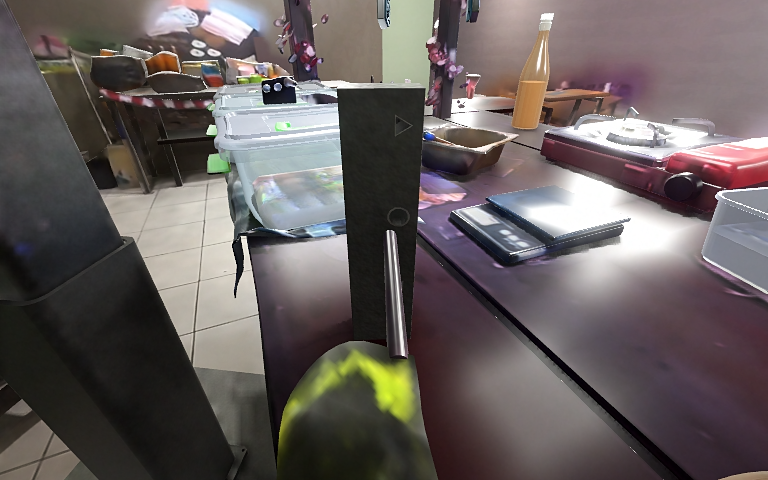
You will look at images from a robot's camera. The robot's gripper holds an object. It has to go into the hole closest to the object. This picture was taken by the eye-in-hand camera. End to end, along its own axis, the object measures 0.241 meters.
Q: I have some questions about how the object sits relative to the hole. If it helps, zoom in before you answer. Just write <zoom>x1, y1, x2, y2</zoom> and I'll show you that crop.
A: <zoom>330, 180, 430, 280</zoom>
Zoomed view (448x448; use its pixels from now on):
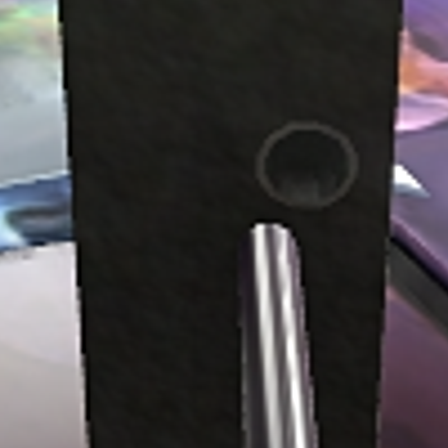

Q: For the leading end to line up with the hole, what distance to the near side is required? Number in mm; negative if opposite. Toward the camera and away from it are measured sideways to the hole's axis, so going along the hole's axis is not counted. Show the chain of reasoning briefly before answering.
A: Leading end at (267, 248), hole at (307, 166)
Gap along the axis ≈ 18.2 mm
Pushed straight in, it lands at (260, 186)
Its miss has a component of 14.2 px to the far side
Scale that way ≈ 6.1 px/mm
Offset = 14.2 / 6.1 = 2.3 mm
Final answer: 2.3
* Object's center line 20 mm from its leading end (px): (277, 330)
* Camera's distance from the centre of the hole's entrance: 21.1 cm
